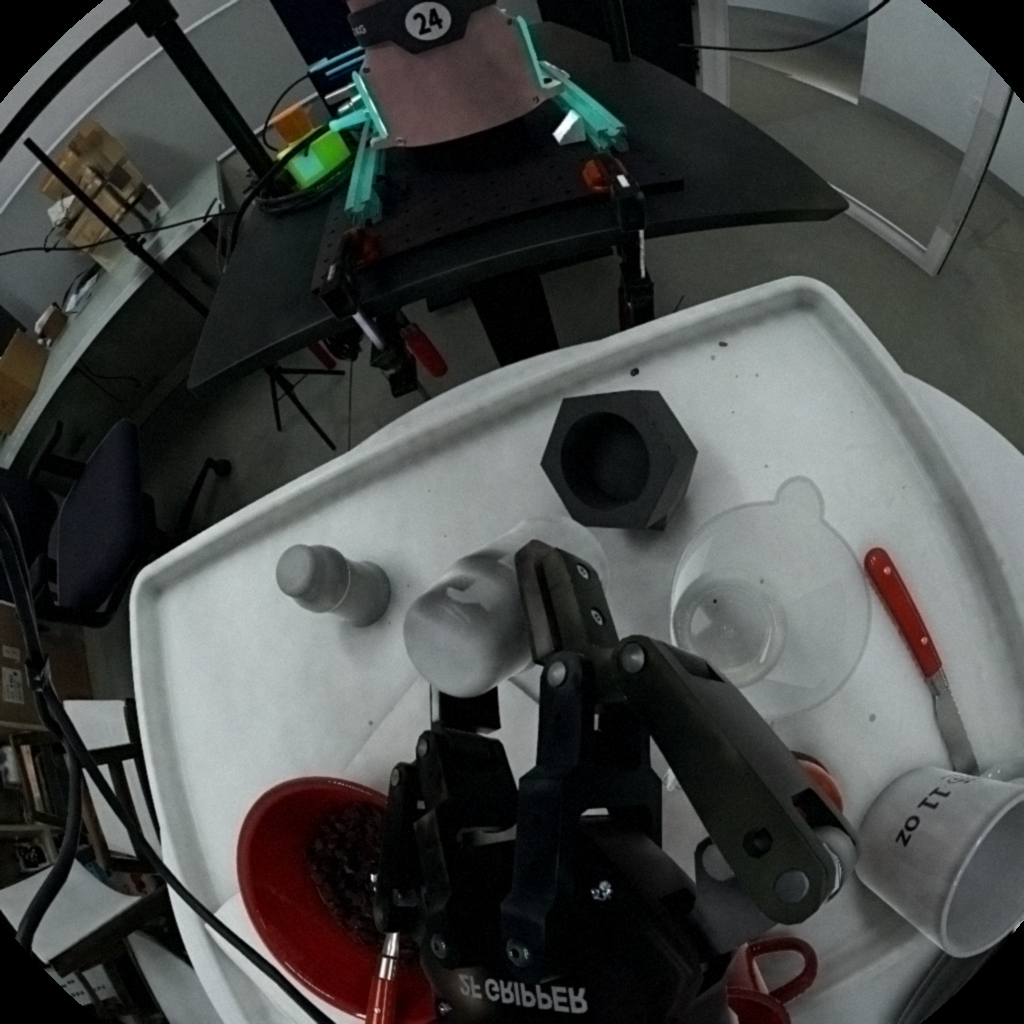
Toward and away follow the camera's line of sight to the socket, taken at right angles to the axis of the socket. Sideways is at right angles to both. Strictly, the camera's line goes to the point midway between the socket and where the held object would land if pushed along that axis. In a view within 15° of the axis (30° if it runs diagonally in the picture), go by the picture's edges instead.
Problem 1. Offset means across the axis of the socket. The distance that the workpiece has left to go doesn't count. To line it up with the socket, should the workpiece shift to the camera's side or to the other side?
the camera's side
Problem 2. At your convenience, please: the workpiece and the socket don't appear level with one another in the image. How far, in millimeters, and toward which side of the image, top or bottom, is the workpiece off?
Toward the bottom, 32.7 mm
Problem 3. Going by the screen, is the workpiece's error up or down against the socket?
The error is down on the screen.
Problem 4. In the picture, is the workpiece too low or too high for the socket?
It's too low in the picture.
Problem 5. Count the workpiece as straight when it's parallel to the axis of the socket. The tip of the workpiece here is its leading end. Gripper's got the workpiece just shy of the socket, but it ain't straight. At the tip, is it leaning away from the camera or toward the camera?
Away
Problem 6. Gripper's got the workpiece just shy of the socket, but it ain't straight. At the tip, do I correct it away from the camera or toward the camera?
Toward
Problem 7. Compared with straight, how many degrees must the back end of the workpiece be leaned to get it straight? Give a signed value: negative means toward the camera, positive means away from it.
+10°
